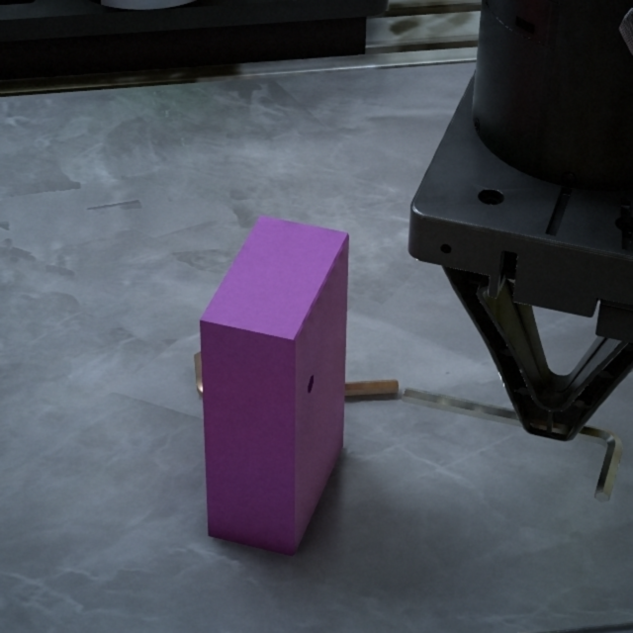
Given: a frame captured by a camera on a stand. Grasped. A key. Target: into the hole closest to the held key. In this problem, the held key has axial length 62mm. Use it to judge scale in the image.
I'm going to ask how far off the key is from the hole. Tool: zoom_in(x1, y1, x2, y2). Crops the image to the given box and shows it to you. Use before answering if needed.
zoom_in(210, 210, 530, 530)
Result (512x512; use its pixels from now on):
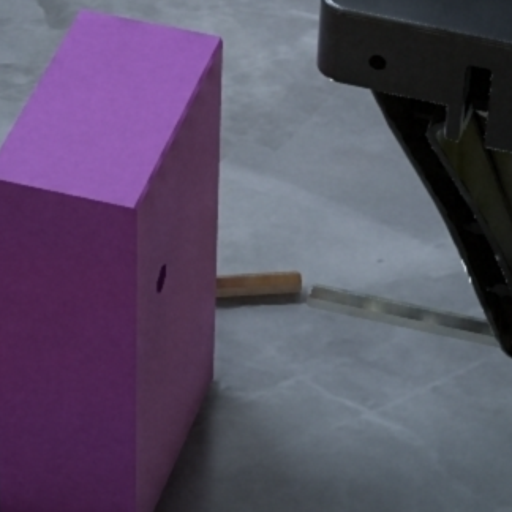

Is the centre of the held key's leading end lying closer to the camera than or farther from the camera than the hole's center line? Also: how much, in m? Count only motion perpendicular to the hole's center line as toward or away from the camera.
0.0074 m closer

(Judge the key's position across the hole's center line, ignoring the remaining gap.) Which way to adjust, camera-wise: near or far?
Far.
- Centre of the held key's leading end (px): (309, 294)
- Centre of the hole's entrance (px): (161, 279)
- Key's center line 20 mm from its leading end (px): (420, 319)
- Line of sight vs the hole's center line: 77°
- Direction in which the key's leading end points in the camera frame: [-0.95, -0.20, 0.24]
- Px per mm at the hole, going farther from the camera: 1.3
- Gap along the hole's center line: 0.0280 m
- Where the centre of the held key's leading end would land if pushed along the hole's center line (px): (155, 261)
